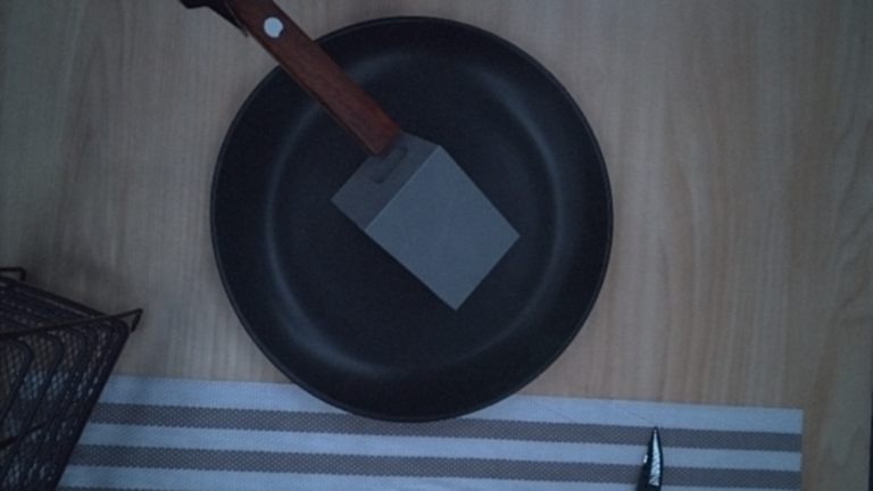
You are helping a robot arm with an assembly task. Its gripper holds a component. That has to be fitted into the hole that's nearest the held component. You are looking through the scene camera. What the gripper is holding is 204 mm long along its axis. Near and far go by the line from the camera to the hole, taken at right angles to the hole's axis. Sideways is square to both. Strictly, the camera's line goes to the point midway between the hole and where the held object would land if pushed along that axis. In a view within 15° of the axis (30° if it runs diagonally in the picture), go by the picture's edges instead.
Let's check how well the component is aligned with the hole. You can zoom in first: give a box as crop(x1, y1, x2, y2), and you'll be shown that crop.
crop(220, 0, 450, 230)
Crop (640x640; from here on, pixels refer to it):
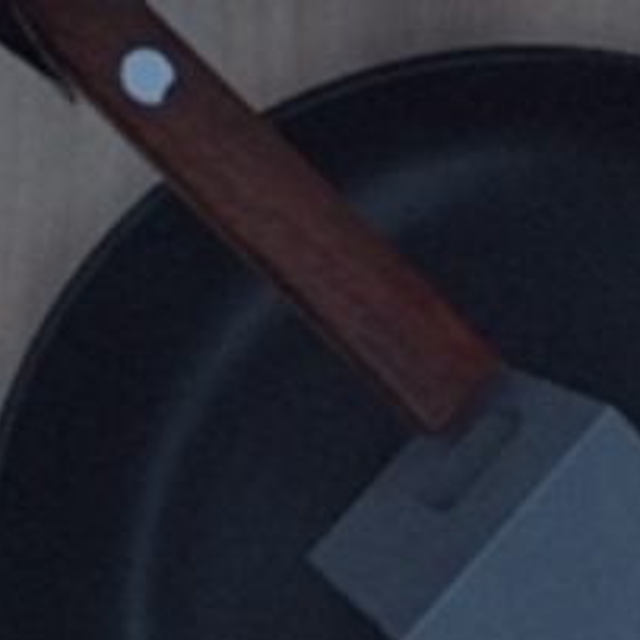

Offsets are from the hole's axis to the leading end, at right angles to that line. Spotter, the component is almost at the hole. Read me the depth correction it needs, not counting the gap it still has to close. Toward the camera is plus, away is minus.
+8.6 mm

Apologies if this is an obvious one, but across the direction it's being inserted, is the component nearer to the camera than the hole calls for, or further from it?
further

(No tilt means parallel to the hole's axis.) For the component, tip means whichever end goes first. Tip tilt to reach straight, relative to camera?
9° away from the camera.

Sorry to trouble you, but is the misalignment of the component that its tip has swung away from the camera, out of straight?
No

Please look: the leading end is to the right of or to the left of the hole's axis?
right

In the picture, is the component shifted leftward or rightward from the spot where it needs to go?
It's shifted rightward.
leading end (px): (464, 400)
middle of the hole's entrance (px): (470, 457)
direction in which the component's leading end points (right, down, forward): [0.66, 0.62, 0.44]
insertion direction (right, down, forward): [0.60, 0.57, 0.57]
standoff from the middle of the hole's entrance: 3.6 mm
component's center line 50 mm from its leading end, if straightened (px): (219, 146)
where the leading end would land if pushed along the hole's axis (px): (479, 416)
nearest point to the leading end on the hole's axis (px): (455, 441)
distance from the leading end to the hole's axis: 10.1 mm
